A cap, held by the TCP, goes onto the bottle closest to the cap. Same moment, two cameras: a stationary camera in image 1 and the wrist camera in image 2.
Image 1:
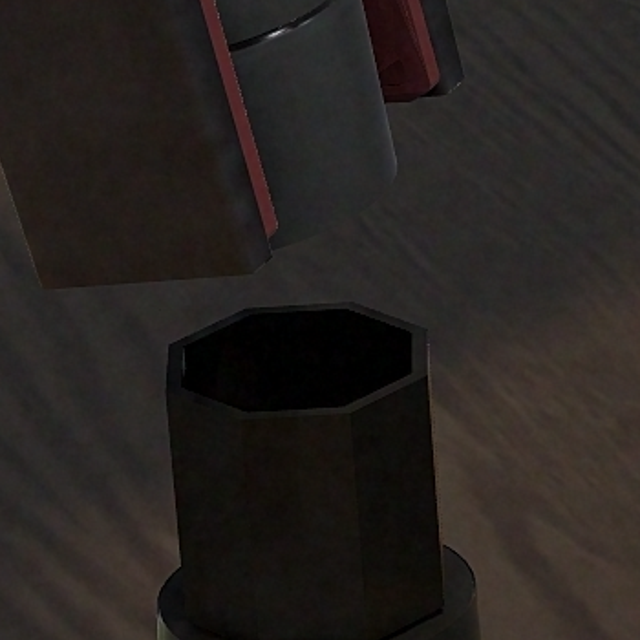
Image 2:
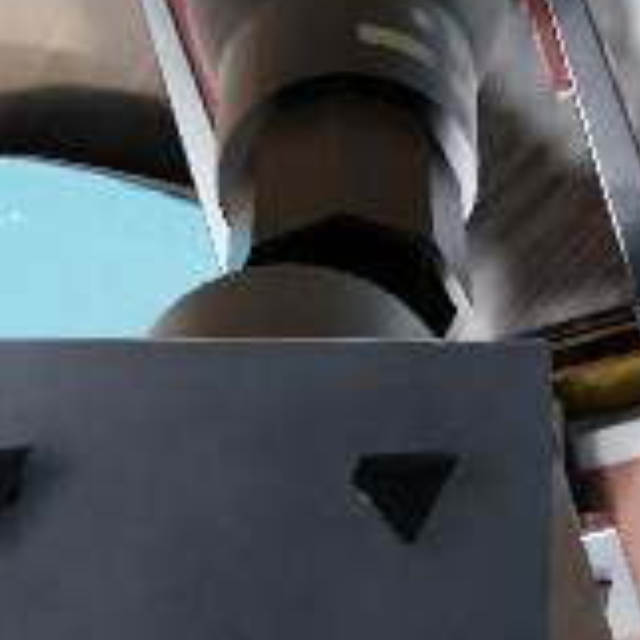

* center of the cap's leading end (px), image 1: [228, 199]
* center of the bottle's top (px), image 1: [296, 359]
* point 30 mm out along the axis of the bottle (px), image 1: [271, 59]
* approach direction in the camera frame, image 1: [0.10, 0.90, 0.43]
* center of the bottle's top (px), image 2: [346, 315]
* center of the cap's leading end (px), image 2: [289, 409]
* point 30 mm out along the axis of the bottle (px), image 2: [347, 517]
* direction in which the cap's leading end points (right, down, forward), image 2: [0.05, -0.50, 0.87]
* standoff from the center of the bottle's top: 18.2 mm
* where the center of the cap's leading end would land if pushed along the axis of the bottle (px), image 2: [293, 294]
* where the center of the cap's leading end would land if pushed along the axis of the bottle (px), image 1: [244, 380]
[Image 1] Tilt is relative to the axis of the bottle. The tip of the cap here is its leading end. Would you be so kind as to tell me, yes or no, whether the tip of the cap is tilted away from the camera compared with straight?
No
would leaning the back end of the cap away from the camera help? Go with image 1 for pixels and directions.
no
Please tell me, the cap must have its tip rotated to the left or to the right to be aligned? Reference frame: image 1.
To the left.
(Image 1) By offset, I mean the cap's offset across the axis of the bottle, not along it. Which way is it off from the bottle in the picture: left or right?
Left
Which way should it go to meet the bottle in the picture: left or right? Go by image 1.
Right
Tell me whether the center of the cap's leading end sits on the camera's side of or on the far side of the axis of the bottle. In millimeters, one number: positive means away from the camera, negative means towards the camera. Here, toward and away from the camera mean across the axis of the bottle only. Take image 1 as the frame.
-3.5
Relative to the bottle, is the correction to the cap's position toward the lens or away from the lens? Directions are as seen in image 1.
Away from the lens
